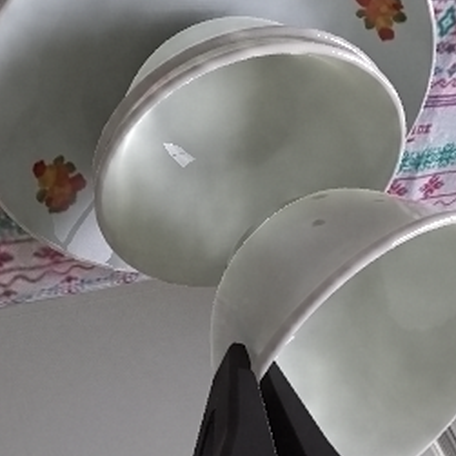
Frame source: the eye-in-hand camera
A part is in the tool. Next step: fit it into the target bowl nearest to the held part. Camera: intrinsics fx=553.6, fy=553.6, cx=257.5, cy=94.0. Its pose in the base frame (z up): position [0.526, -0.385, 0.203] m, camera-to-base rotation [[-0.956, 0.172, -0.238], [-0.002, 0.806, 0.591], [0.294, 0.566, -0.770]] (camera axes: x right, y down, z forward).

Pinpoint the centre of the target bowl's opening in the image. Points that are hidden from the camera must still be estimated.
[261, 184]

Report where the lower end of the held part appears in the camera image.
[290, 260]

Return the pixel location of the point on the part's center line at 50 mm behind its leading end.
[384, 368]

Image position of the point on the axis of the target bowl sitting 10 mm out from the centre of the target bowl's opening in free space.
[270, 205]

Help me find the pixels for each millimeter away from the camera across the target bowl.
2.0

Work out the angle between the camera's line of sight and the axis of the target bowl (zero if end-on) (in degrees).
48°

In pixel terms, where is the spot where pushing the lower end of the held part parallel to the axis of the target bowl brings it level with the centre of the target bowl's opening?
[279, 235]

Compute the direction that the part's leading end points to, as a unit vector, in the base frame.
[0.22, 0.15, -0.96]

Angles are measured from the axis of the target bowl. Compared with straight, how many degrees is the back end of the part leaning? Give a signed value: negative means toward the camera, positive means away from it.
-5°

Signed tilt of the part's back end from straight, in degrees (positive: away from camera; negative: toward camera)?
-5°

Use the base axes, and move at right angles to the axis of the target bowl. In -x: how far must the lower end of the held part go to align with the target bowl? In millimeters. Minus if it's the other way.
-7.2

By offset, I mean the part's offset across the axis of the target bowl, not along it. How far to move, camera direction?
29.7 mm toward the camera.

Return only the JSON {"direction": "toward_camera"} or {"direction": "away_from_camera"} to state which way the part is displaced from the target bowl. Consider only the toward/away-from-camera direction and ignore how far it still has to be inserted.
{"direction": "away_from_camera"}

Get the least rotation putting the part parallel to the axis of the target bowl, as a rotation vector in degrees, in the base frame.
[-9, 13, 0]

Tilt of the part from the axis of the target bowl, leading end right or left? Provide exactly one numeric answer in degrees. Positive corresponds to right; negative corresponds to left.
-15

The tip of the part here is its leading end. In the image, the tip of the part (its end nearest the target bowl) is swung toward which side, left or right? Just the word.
left
